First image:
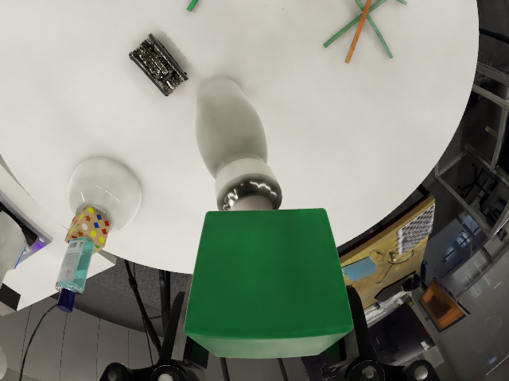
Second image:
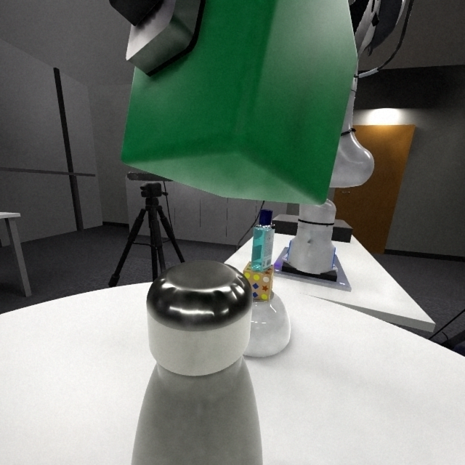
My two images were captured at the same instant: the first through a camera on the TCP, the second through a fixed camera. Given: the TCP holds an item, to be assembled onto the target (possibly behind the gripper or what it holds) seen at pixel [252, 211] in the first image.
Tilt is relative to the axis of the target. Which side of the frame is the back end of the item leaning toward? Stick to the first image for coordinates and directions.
Left
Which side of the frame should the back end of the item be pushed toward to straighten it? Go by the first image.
Right
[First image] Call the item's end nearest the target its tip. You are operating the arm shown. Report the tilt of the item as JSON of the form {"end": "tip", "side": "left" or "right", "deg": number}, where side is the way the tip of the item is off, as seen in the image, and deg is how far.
{"end": "tip", "side": "right", "deg": 13}
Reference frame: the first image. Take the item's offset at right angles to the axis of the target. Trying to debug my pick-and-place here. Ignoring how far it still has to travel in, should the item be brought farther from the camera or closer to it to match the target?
Farther
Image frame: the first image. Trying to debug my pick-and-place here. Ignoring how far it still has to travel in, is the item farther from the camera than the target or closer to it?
Closer
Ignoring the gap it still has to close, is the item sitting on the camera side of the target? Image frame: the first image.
Yes
